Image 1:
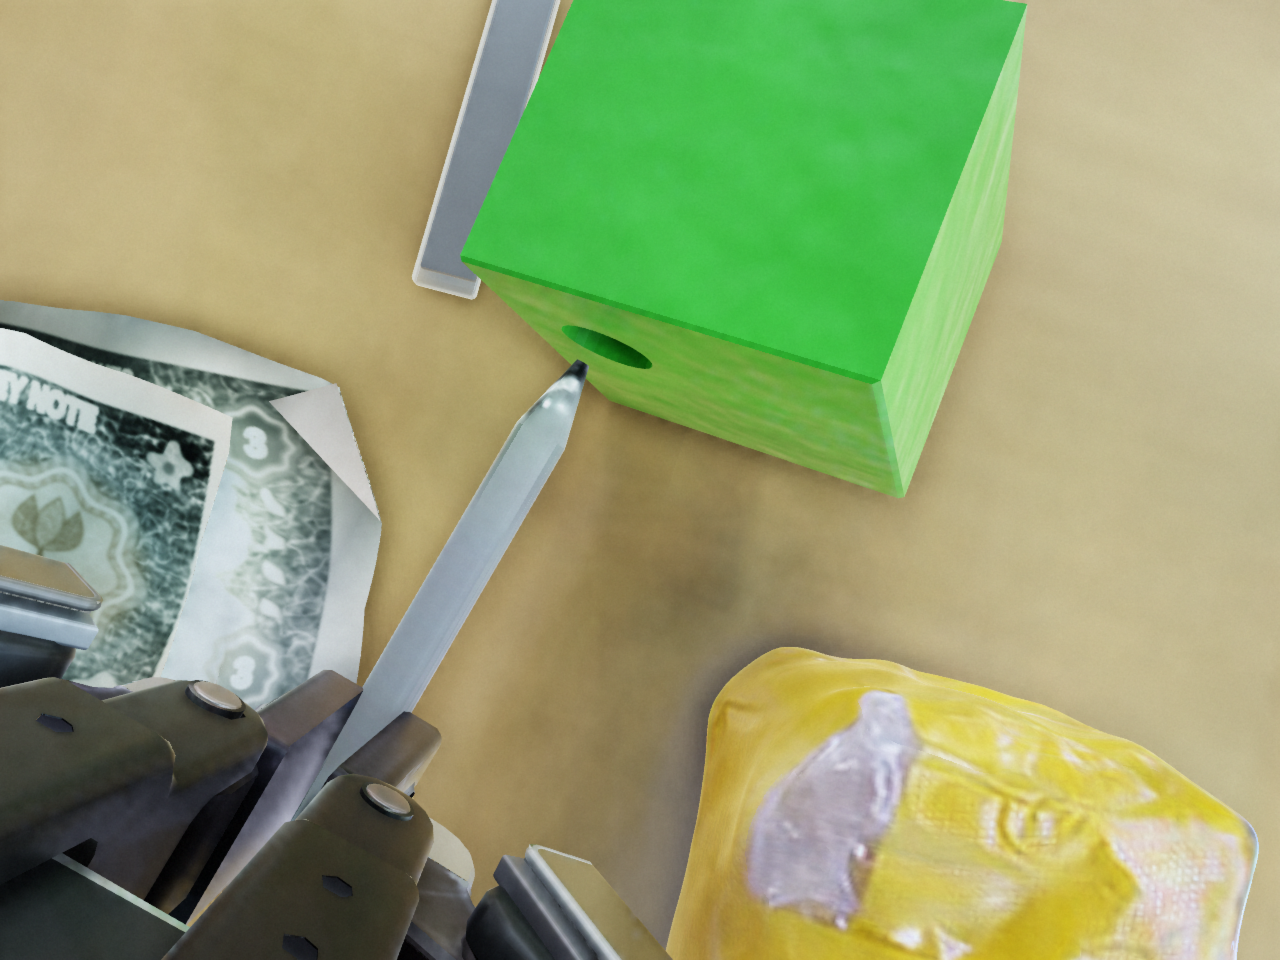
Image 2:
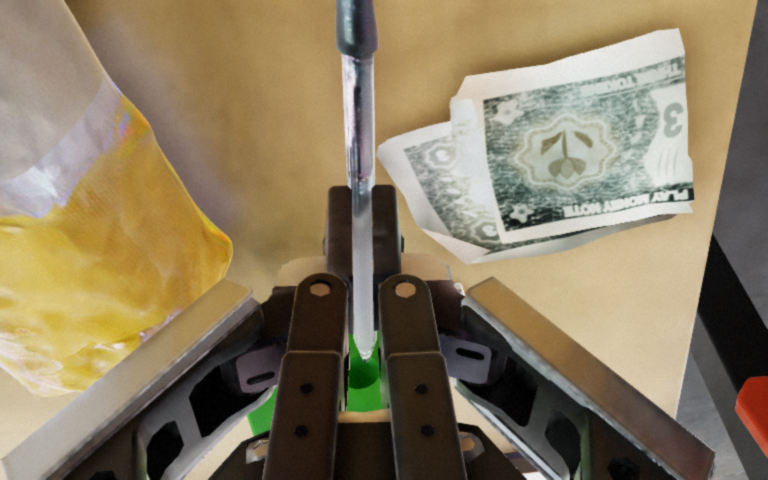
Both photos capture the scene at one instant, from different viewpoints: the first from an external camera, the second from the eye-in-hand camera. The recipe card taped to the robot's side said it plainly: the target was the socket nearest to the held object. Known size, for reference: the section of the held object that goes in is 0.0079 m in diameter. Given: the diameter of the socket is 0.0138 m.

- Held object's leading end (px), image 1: [582, 362]
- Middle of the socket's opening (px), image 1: [606, 347]
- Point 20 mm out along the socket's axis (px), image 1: [551, 478]
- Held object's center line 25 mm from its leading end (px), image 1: [495, 515]
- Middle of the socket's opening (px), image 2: [360, 372]
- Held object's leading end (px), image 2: [366, 360]
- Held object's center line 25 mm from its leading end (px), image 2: [364, 311]
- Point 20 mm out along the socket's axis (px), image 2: [350, 337]
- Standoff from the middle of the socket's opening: 2.8 mm
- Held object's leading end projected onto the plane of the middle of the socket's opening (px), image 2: [367, 365]
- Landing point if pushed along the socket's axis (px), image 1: [590, 345]
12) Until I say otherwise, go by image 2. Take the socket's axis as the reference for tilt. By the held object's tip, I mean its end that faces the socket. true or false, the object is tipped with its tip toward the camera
true
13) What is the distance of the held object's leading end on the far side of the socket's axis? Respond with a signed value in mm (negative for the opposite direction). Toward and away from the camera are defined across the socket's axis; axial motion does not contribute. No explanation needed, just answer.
2.1
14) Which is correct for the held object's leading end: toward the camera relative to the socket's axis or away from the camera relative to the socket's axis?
Away
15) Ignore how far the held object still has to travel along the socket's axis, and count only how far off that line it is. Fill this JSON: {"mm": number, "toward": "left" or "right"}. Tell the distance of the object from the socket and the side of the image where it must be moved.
{"mm": 3.0, "toward": "left"}
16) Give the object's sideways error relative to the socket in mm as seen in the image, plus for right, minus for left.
+3.0 mm
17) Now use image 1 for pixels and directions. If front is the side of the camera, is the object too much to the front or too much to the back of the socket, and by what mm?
Too much to the back, 2.8 mm.
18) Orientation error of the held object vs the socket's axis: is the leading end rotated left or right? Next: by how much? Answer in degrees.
7° right
